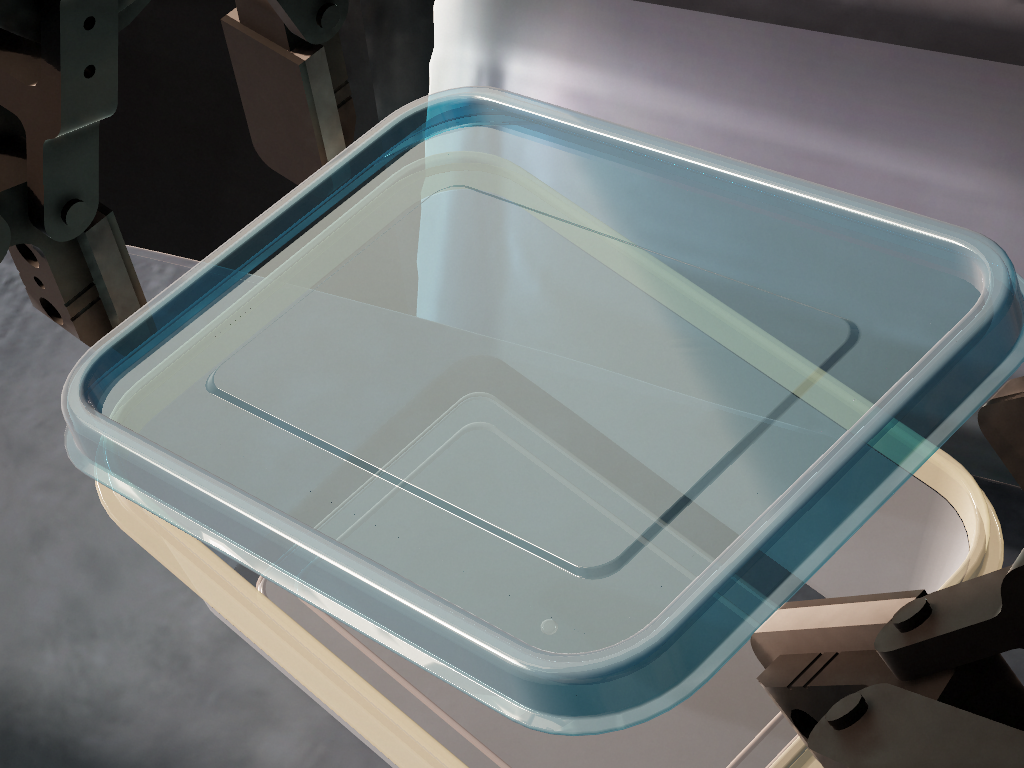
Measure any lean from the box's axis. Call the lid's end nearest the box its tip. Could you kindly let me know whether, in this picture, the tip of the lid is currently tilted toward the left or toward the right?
The tip is tilted toward the right.
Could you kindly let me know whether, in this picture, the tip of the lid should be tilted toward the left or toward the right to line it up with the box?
The tip should be tilted toward the left.
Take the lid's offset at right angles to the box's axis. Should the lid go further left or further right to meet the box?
right
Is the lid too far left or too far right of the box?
left
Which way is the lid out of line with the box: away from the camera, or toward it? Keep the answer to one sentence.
It is out of line toward the camera.
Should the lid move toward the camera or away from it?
away
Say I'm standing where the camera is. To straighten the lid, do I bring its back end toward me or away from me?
Toward
